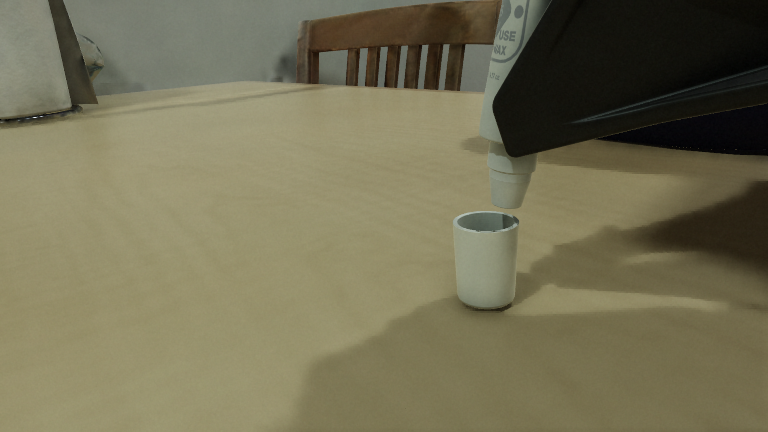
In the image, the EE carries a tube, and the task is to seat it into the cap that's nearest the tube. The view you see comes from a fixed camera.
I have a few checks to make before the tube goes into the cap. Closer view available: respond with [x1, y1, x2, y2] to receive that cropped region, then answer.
[420, 120, 600, 300]
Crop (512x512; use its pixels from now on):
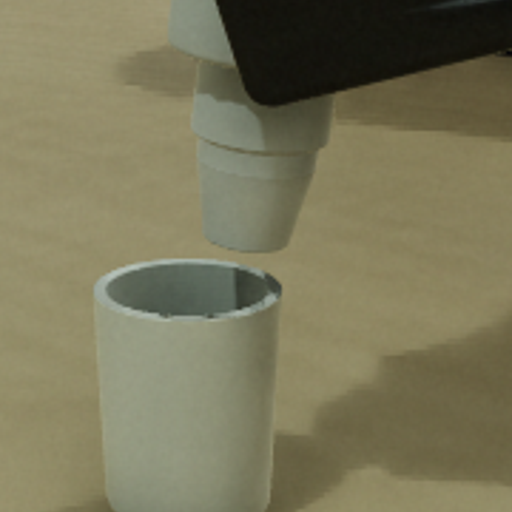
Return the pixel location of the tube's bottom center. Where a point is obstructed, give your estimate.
(245, 243)
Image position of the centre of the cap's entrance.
(186, 288)
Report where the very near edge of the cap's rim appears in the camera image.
(185, 315)
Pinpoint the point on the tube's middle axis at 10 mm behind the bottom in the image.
(261, 121)
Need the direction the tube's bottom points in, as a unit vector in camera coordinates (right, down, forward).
[-0.04, 0.93, 0.36]
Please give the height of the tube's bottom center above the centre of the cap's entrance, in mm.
4 mm
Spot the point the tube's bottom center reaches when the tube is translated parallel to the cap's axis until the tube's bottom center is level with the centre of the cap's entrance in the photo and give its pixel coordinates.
(244, 288)
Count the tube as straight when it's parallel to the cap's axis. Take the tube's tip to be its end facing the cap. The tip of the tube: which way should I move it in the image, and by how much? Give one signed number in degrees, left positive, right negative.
-6.4°
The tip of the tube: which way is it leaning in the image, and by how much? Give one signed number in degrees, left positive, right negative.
6.4°
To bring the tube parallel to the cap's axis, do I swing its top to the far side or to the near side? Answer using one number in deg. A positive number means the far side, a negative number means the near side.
1.7
